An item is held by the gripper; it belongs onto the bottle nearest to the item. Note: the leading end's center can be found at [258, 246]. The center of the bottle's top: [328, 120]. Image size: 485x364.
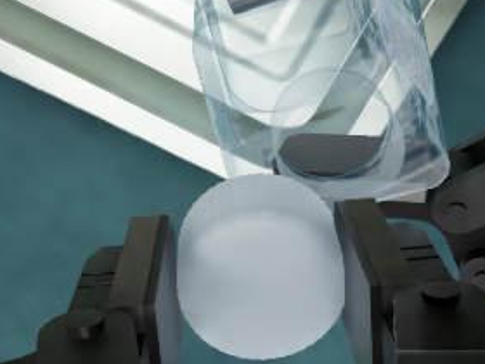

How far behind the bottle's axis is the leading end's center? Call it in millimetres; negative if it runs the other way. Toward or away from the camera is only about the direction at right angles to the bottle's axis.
11.4
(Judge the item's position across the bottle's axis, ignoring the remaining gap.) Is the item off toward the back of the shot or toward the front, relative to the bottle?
Toward the back
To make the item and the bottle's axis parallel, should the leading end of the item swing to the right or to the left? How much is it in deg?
0 degrees
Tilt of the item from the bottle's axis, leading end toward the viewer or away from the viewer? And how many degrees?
toward, 1 degree
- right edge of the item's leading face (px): [337, 228]
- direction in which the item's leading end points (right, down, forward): [-0.05, -0.37, 0.93]
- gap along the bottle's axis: 24.3 mm
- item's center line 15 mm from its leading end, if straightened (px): [263, 287]
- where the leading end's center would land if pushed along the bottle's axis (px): [252, 192]
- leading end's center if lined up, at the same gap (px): [346, 166]
